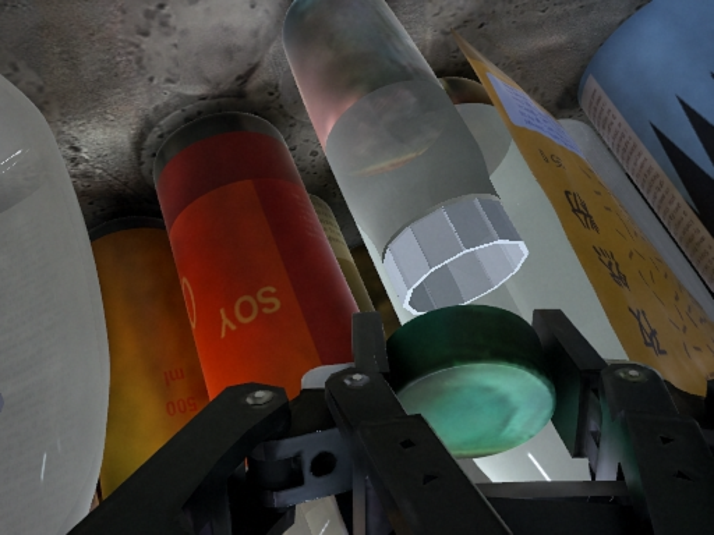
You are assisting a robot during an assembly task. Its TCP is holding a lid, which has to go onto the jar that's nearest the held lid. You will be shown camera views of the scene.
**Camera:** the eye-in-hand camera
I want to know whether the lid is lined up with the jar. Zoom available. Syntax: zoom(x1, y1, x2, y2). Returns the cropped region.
zoom(260, 120, 600, 460)
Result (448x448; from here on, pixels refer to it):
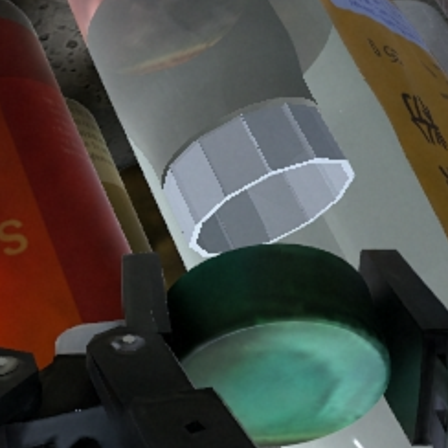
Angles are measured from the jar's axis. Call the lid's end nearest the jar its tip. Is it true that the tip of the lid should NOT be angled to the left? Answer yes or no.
no
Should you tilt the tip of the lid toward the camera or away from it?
toward
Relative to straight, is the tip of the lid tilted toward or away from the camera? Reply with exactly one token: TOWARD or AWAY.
AWAY
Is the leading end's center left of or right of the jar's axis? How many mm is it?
Left, 11.1 mm
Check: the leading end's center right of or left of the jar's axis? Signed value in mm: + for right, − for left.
-11.1
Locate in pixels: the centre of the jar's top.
(272, 210)
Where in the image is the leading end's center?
(261, 314)
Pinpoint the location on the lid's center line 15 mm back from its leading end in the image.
(273, 378)
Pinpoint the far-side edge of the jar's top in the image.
(282, 237)
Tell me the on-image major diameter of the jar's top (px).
179 px
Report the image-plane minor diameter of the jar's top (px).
64 px
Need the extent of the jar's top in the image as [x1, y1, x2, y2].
[190, 158, 354, 257]
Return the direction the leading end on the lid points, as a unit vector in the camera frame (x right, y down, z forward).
[-0.03, -0.67, 0.74]
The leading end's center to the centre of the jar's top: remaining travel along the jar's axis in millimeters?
18.9 mm
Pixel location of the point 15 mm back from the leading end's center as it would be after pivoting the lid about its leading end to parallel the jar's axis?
(295, 386)
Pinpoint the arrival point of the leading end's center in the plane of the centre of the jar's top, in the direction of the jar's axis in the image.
(222, 232)
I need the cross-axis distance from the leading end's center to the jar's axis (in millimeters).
11.2 mm
